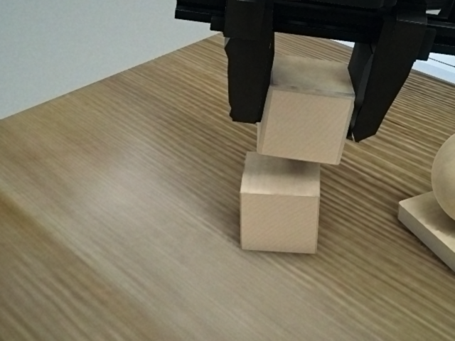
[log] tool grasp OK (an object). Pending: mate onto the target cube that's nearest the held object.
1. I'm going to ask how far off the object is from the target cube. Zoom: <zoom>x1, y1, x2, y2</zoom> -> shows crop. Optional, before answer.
<zoom>200, 10, 420, 230</zoom>
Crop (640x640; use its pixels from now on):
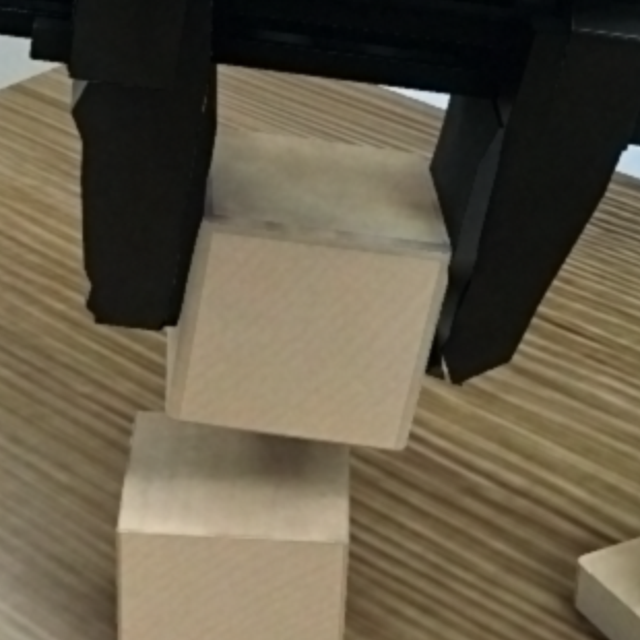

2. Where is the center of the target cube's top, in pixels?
(237, 471)

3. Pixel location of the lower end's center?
(280, 376)

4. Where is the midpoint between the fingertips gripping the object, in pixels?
(291, 324)

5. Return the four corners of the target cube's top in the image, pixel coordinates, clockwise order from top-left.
(134, 409), (349, 417), (351, 541), (114, 530)

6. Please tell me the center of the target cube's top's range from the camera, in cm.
25.4 cm

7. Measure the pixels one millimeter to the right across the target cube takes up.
7.4

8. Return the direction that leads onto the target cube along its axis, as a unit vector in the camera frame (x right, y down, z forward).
[0.03, 0.82, 0.57]

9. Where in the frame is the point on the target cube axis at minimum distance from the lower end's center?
(239, 400)

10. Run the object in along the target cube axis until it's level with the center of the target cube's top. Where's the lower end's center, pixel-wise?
(277, 447)

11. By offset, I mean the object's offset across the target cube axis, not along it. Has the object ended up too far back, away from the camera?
Yes

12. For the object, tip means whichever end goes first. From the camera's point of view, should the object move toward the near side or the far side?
Toward the near side.

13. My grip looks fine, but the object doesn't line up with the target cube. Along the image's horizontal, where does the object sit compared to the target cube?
To the right of it.

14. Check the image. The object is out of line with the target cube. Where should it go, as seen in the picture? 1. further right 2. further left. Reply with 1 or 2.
2

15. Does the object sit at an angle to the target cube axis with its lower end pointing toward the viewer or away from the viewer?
Toward

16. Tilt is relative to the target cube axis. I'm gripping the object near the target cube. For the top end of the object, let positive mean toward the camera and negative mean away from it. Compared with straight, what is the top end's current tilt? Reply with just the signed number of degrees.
-2

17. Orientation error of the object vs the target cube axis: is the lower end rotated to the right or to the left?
Left

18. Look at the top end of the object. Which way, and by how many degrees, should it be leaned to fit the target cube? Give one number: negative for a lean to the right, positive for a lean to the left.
+8°

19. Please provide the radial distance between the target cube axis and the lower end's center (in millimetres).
8.2 mm
